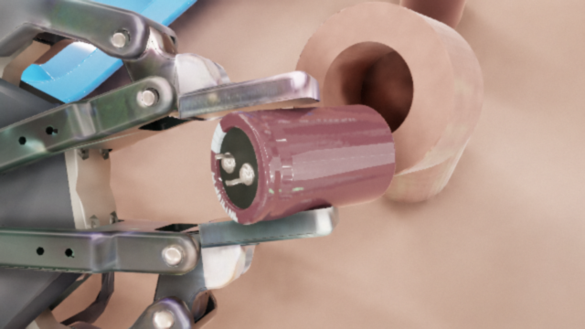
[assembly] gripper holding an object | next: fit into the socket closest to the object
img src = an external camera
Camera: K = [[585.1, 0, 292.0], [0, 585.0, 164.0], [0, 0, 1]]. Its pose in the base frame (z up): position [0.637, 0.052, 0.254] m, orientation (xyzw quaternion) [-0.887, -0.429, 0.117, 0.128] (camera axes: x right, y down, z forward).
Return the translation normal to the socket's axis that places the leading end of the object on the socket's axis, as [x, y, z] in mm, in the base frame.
[-15.7, 9.5, 6.7]
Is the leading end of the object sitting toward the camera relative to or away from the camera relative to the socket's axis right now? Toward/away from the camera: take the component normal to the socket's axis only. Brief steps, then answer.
Leading end at (362, 153), socket at (366, 91)
Gap along the axis ≈ 8.5 mm
Pushed straight in, it lands at (374, 151)
Its miss has a component of 6.8 px toward the camera
Scale that way ≈ 2.85 px/mm
Offset = 6.8 / 2.85 = 2.4 mm
So: toward
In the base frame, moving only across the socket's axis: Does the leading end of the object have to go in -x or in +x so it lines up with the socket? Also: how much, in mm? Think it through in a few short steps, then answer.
Move down in the image ≈ -19.4 mm, along [0.73, -0.56, -0.39]
Move away from the camera ≈ 2.4 mm, along [-0.69, -0.59, -0.42]
x: -19.4 × 0.73 + 2.4 × -0.69 = -15.8 mm
So: 15.8 mm -x
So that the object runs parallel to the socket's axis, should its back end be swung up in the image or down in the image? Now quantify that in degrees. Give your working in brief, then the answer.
Leading end at (362, 153)
30 mm back along its center line: (282, 163)
If it were straight, that would be at (314, 160)
The difference has a component of 3.7 px down in the image
At about 3.65 px/mm, that's 3.7 / 3.65 = 1.0 mm
Its back end leans asin(1.0 / 30) = 2° that way, so its leading end points up in the image
So: 2° up
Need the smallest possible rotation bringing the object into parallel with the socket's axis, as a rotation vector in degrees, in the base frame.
[-18, 12, 8]
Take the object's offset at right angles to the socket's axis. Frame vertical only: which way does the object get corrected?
Toward the top
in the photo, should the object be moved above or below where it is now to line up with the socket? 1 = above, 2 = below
1
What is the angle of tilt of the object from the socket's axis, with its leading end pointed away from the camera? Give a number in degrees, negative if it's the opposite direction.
-23
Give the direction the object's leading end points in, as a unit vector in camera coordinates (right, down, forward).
[0.82, -0.10, 0.57]
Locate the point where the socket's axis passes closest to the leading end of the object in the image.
(354, 91)
